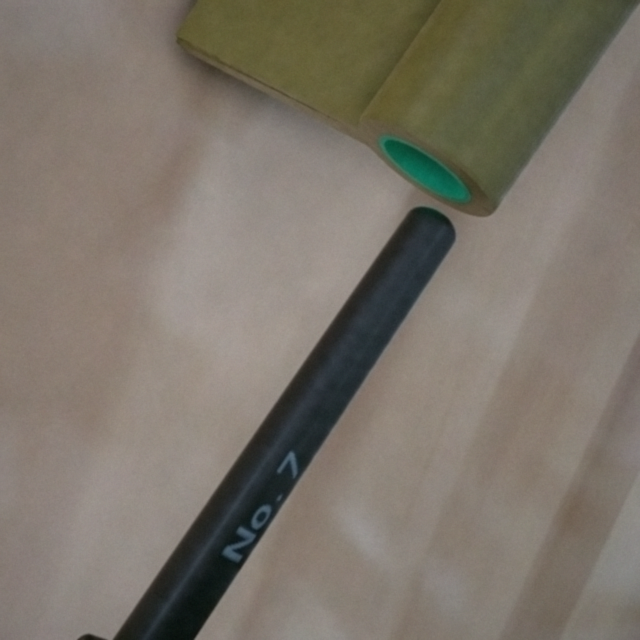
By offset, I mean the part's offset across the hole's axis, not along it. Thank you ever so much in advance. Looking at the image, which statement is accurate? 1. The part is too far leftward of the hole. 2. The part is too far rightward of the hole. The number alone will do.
2

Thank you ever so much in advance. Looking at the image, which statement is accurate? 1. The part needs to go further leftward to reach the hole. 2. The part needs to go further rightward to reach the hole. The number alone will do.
1

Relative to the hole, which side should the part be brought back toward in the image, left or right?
Left

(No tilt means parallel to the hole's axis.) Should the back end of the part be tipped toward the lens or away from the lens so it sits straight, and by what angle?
Away from the lens, 8.2°

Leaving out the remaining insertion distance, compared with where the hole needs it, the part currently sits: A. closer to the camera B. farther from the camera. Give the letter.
B

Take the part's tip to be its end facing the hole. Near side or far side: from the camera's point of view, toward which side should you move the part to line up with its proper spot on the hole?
Near side
